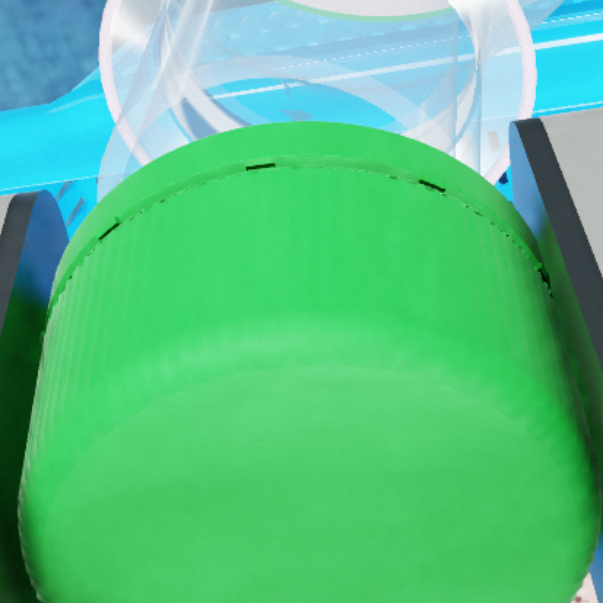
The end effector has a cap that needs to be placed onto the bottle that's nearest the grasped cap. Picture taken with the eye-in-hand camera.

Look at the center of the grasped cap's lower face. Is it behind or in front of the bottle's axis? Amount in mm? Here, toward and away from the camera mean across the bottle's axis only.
3 mm behind

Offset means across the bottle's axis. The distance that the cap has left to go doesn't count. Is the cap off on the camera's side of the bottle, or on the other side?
the other side

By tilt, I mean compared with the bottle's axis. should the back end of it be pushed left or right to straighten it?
left

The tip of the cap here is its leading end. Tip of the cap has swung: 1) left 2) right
1

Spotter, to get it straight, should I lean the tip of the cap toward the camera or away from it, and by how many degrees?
Toward the camera, 2°

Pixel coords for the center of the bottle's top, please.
(285, 218)

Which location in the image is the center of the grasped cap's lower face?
(301, 326)

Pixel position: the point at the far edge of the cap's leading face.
(269, 497)

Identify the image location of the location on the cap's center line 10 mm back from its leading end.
(307, 455)

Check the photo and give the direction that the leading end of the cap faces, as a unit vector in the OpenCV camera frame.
[-0.02, -0.49, 0.87]

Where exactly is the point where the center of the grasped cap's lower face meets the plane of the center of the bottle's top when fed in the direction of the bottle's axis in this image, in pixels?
(312, 257)

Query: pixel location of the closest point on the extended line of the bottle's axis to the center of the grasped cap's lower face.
(272, 286)

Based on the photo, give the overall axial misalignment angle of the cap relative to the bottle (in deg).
9
